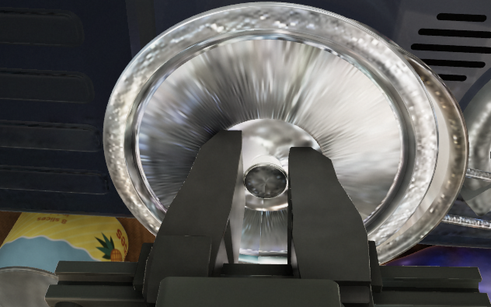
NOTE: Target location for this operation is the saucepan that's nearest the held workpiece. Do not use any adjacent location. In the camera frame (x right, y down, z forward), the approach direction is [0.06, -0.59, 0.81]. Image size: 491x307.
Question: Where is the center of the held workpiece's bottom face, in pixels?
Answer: (266, 160)
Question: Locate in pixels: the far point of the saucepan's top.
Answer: (305, 281)
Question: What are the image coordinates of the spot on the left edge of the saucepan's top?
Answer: (154, 181)
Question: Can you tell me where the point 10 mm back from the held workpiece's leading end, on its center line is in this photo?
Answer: (265, 181)
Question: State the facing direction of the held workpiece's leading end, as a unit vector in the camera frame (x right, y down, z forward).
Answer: [0.07, -0.59, 0.80]
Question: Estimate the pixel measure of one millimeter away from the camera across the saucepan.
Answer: 2.4
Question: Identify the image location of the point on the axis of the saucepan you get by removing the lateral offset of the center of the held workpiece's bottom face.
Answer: (306, 180)
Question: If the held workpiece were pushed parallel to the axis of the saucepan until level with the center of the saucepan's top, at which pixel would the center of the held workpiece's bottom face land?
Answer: (266, 159)
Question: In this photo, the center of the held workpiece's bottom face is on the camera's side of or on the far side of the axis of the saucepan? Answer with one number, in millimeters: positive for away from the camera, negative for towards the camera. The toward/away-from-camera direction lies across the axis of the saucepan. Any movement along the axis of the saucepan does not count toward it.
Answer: -8
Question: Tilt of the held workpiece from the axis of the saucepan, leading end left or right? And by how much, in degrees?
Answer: 1 degree right
